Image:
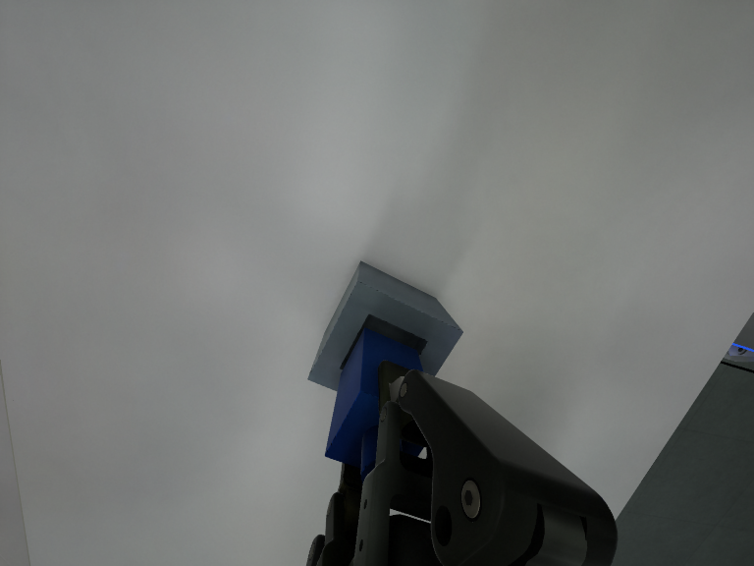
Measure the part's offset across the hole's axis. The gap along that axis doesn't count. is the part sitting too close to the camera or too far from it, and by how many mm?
too far from the camera, 5.2 mm
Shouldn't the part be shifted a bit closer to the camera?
Yes
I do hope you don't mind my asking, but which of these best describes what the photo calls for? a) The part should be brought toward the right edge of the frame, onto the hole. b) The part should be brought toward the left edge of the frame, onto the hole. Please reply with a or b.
a
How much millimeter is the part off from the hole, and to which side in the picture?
4.4 mm to the left
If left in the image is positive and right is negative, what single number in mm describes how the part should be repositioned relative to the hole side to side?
-4.4 mm
